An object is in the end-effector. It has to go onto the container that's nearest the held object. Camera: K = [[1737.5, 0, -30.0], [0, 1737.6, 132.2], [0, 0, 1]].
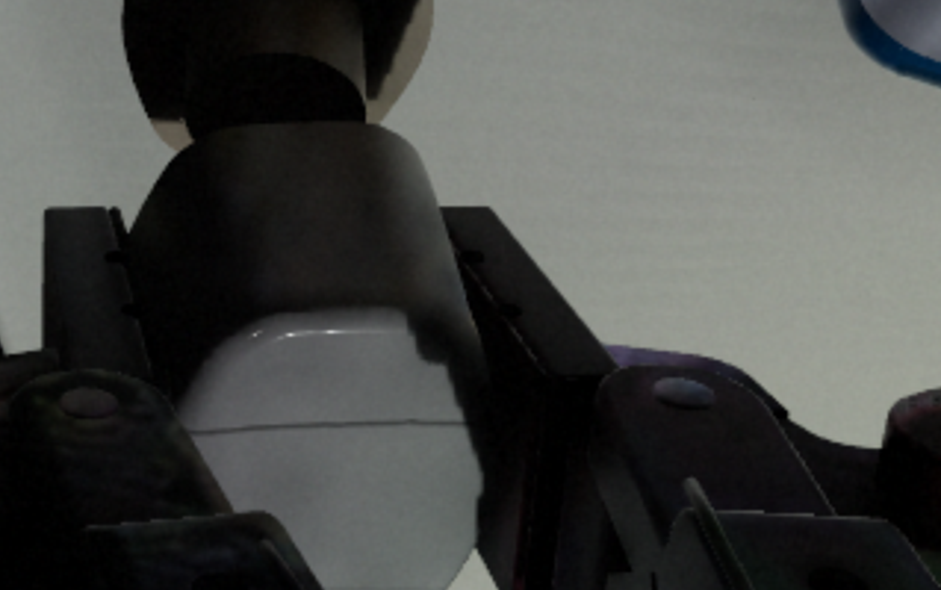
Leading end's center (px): (274, 314)
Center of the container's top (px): (276, 116)
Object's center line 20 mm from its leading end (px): (315, 482)
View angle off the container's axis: 48°
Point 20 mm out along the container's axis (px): (273, 275)
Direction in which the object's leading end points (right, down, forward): [-0.03, -0.62, 0.78]
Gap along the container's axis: 22.5 mm
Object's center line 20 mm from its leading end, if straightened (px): (272, 505)
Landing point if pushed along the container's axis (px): (277, 133)
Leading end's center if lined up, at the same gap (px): (273, 297)
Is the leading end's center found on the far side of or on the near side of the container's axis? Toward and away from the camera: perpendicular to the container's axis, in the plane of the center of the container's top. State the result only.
Far side
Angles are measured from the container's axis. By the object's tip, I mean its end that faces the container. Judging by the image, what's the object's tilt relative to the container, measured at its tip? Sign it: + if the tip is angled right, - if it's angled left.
-10°
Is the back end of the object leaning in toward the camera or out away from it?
toward
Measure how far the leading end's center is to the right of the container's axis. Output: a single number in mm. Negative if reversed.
0.1
